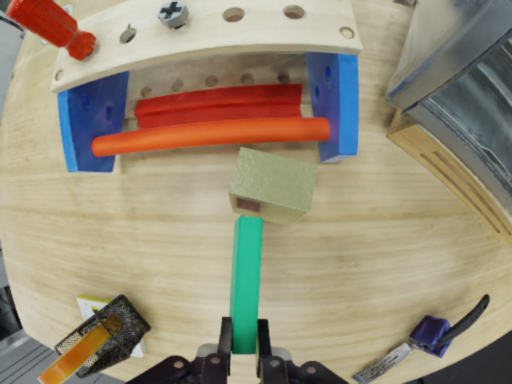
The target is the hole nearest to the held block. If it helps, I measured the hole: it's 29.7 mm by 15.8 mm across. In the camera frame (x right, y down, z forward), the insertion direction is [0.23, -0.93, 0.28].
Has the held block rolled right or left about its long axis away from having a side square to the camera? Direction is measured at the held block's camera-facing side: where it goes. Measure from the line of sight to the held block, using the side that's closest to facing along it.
Right
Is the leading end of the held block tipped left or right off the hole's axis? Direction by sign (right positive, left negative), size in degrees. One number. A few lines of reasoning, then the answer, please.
Leading end at (247, 219)
50 mm back along its center line: (243, 293)
If it were straight, that would be at (229, 291)
The difference has a component of 13.6 px right
At about 1.51 px/mm, that's 13.6 / 1.51 = 9.0 mm
Its rear end leans asin(9.0 / 50) = 10° that way, so its leading end points left
Final answer: -10
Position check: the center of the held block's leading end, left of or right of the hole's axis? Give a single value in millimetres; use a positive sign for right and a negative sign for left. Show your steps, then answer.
Leading end at (247, 219), hole at (247, 205)
Gap along the axis ≈ 10.1 mm
Pushed straight in, it lands at (251, 205)
Its miss has a component of 3.4 px right
Scale that way ≈ 1.44 px/mm
Offset = 3.4 / 1.44 = 2.4 mm
Final answer: 2.4
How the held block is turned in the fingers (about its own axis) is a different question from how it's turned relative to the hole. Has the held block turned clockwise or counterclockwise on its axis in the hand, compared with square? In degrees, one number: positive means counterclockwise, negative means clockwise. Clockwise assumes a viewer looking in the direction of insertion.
-8
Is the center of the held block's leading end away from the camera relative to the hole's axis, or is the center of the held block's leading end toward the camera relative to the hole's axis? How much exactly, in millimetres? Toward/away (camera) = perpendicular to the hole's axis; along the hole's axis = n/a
Can't tell exactly from this view: probably between 11.0 mm toward and 3.0 mm away. A closer look or another angle would help.
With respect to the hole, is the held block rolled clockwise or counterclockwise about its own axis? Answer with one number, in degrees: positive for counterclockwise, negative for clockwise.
-9
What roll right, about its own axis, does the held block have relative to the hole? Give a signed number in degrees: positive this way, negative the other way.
9
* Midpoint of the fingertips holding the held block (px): (244, 329)
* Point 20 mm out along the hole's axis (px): (240, 233)
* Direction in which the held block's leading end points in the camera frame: [0.05, -0.96, 0.26]
